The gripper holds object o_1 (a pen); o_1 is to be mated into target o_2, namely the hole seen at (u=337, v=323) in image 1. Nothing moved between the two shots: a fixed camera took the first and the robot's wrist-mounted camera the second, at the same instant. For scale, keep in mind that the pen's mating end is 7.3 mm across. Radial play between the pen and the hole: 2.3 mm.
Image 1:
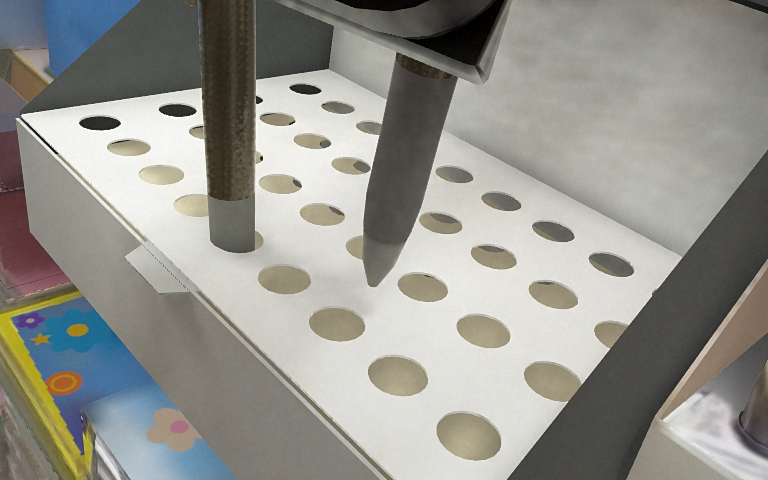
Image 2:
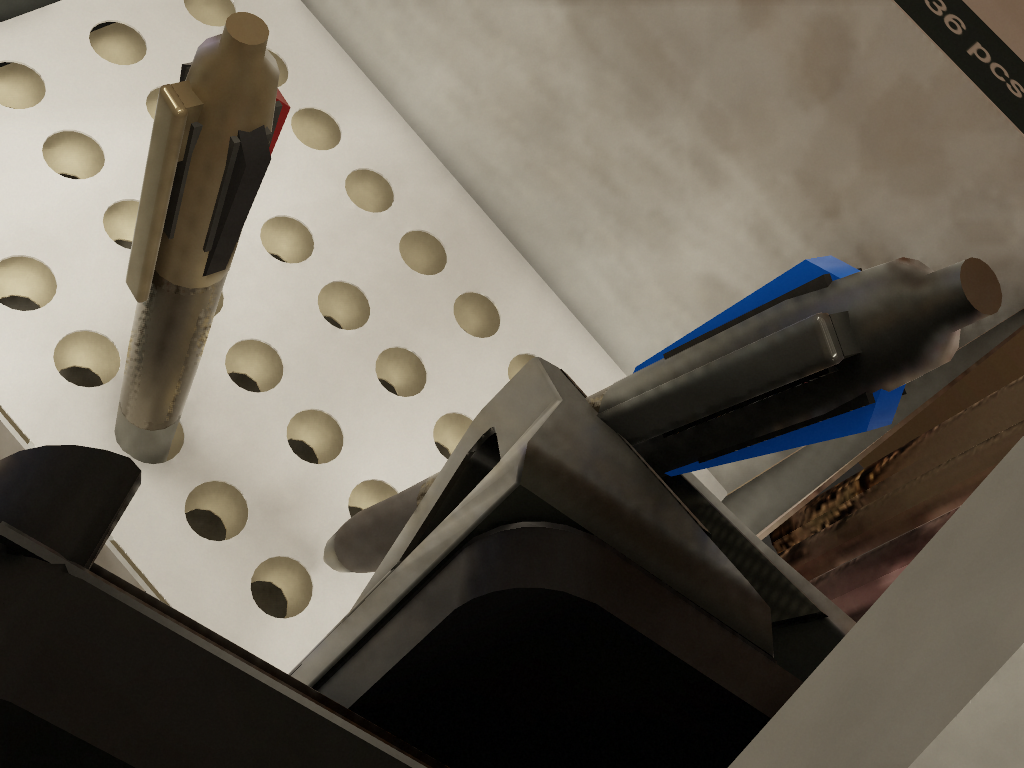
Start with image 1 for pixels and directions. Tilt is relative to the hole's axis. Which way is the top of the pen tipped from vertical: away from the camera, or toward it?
toward
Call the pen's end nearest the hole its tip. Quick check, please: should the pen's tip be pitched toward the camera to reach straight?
Yes
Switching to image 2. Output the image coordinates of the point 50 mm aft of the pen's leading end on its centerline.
[450, 507]
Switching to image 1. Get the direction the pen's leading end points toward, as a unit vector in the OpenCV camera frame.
[-0.19, 0.77, 0.61]
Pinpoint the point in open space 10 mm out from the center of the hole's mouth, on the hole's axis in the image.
[342, 284]
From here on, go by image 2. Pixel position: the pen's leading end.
[329, 558]
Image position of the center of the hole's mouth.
[282, 586]
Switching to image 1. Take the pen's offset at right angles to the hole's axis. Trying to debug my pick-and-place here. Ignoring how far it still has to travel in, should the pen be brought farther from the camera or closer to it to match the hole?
Closer
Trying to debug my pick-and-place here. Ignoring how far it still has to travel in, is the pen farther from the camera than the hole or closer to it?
Farther
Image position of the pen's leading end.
[372, 283]
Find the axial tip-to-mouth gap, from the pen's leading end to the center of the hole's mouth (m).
0.0088 m
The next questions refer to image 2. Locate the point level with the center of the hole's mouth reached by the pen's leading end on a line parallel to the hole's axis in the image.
[315, 571]
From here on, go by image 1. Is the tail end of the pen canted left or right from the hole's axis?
Right
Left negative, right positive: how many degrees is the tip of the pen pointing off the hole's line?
-3°
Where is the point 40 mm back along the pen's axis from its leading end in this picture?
[415, 115]
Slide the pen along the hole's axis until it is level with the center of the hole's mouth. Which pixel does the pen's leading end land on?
[367, 317]
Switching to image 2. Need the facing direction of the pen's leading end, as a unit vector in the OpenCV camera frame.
[-0.49, 0.28, 0.83]
